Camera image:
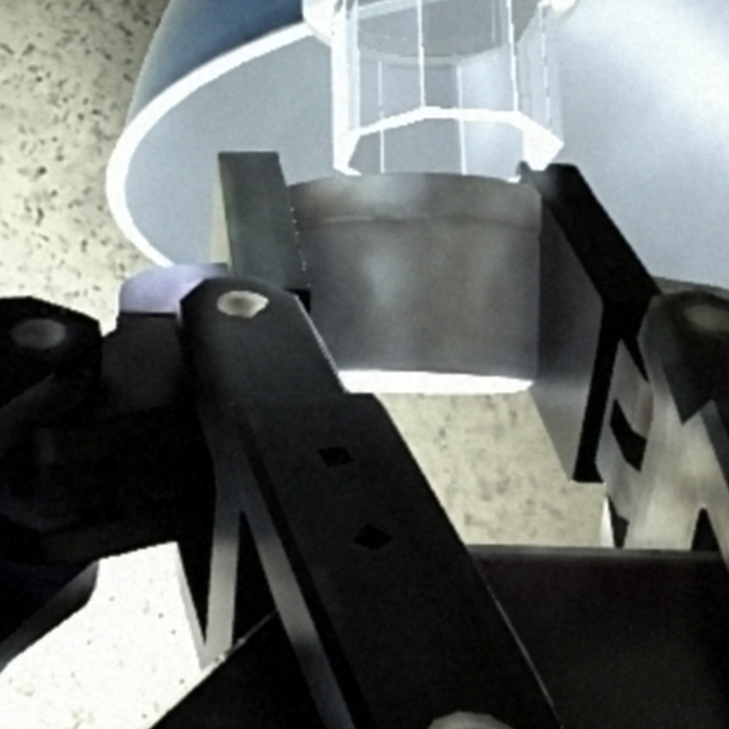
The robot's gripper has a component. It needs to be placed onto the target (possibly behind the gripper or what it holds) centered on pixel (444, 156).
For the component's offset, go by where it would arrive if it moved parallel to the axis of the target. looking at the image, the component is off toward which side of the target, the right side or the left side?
the left side

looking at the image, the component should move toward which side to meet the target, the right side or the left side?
the right side

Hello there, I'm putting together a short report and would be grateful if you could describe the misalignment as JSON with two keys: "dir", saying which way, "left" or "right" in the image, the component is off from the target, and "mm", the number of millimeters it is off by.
{"dir": "left", "mm": 5}

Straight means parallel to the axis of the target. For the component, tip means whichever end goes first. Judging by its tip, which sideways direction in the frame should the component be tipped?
Left

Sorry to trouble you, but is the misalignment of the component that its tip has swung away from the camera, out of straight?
No

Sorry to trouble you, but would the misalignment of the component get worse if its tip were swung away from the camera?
No

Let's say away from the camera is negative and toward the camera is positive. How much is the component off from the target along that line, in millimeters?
-3 mm
